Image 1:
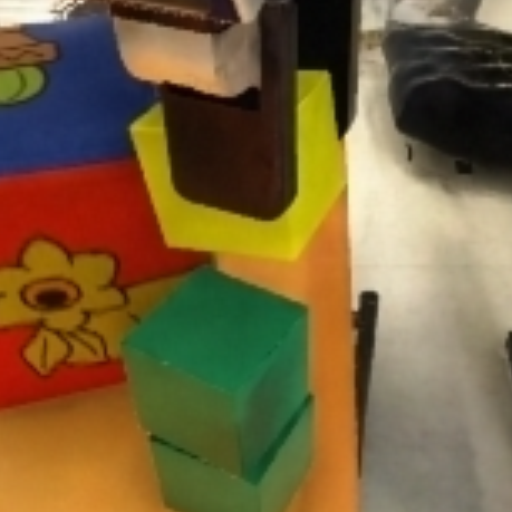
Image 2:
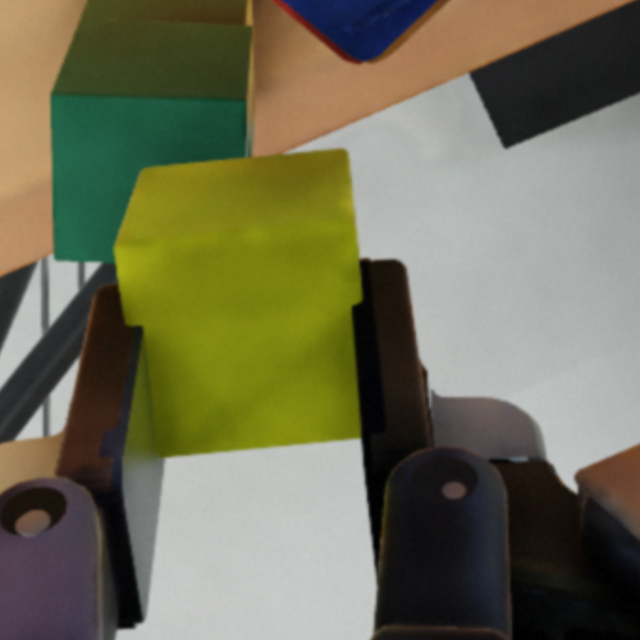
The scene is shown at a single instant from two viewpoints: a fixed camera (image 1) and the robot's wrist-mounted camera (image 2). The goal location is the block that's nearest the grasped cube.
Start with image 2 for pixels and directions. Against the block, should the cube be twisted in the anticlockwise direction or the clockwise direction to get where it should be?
clockwise
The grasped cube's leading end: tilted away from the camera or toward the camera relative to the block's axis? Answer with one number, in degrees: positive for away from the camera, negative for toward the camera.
9
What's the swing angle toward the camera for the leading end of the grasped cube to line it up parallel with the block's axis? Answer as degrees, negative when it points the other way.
9
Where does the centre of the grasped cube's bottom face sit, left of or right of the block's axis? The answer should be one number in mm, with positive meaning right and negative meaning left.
16.9
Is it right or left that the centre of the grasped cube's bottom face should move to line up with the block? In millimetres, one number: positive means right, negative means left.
-16.9
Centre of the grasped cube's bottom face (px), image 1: x=259, y=216
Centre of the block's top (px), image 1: x=216, y=322
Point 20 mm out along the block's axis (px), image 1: x=208, y=247
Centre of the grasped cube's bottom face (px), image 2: x=255, y=253
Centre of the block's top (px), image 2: x=148, y=183
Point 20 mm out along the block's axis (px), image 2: x=133, y=256
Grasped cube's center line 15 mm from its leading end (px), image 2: x=252, y=300
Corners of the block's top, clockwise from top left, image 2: x=48, y=92, x=248, y=100, x=242, y=269, x=52, y=262
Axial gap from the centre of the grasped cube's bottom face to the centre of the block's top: 17.2 mm
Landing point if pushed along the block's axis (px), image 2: x=259, y=191
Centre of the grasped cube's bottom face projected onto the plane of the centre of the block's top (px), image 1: x=262, y=278
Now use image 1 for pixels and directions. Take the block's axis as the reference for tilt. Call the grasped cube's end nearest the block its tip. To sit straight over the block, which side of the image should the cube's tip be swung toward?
Left
